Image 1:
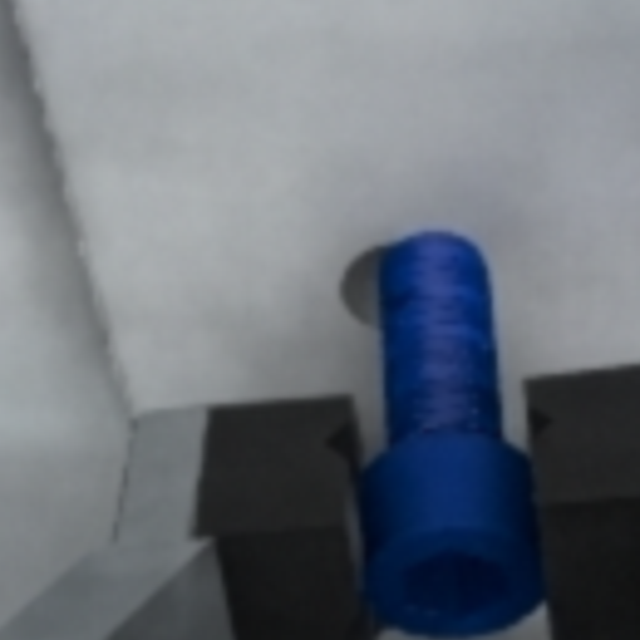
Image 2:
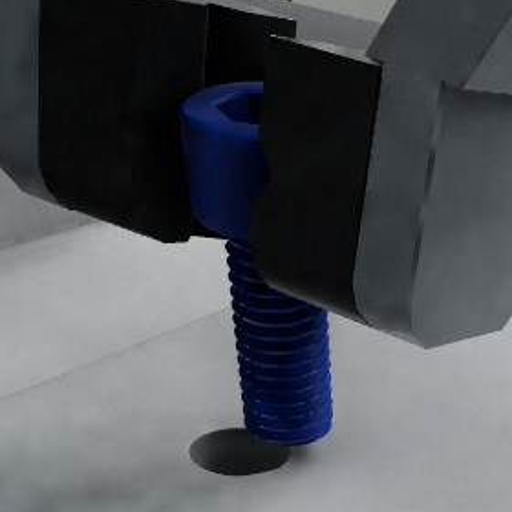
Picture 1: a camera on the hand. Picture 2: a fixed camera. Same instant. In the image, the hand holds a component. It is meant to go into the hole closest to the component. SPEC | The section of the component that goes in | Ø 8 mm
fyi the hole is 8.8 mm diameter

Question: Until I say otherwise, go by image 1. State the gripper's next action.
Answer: Tilt the component's rear end 6° toward the viewer, pivoting on its leading end. Shift the component 2.5 mm to the left and 4.0 mm away from the viewer. Then push it straight in.
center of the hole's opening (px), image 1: (400, 290)
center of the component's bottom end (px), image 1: (433, 270)
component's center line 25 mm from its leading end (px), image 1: (453, 545)
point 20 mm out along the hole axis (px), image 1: (403, 483)
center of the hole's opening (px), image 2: (239, 450)
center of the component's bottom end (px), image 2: (289, 423)
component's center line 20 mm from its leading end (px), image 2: (272, 213)
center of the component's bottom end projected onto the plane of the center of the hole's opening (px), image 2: (289, 445)
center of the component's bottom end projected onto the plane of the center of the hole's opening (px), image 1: (432, 249)
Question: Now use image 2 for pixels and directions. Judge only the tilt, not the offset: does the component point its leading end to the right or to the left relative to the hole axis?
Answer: right
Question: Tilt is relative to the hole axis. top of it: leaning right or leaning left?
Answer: left
